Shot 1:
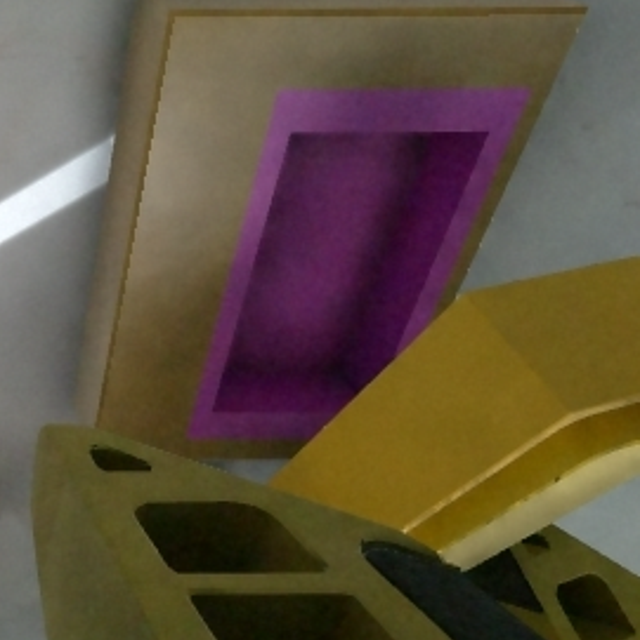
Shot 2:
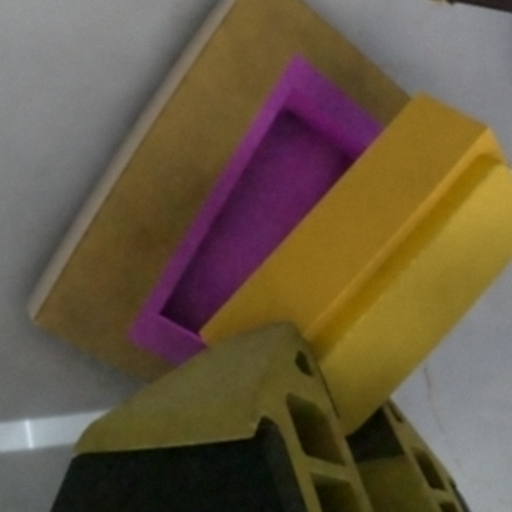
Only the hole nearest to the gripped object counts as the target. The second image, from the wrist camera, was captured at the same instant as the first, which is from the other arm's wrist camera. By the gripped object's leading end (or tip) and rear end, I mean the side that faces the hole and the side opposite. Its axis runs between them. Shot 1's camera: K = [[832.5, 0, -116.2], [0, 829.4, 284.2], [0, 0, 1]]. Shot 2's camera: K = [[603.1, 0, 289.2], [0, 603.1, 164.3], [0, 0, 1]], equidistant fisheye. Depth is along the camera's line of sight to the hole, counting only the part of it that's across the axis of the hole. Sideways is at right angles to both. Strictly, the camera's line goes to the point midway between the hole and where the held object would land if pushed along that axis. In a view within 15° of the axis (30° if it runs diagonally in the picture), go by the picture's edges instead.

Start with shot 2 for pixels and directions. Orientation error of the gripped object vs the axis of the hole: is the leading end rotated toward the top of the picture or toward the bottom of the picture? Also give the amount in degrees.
23° up

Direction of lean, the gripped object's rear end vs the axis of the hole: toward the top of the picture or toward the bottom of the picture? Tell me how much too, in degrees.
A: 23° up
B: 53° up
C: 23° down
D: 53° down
C

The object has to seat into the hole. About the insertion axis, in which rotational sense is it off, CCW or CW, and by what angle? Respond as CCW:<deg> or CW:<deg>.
CW:4

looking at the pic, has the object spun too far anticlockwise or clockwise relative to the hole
clockwise

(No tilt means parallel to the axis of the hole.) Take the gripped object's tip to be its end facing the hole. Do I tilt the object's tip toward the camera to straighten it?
No.

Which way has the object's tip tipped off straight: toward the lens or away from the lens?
Toward the lens, by 10°.

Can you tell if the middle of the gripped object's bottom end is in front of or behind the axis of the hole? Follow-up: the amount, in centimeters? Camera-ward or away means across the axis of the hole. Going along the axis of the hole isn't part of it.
0.0 cm
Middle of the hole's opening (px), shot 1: [334, 288]
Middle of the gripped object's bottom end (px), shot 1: [416, 392]
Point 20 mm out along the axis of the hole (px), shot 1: [383, 351]
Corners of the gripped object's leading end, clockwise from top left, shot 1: [252, 495], [463, 291], [637, 254], [385, 459]
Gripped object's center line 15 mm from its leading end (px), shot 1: [479, 472]
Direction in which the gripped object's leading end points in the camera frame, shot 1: [-0.28, -0.76, 0.58]
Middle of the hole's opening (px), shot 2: [280, 233]
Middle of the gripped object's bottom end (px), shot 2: [349, 248]
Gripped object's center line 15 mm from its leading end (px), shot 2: [393, 288]
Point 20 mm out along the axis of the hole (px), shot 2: [321, 241]
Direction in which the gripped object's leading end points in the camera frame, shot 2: [-0.49, -0.41, 0.76]
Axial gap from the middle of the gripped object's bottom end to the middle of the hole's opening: 3.1 cm
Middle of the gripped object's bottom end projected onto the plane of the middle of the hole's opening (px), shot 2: [280, 234]
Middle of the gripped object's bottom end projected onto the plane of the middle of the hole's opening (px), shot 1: [335, 289]

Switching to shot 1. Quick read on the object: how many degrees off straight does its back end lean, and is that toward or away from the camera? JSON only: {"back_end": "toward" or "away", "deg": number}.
{"back_end": "away", "deg": 25}

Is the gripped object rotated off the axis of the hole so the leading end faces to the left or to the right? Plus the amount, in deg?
0°
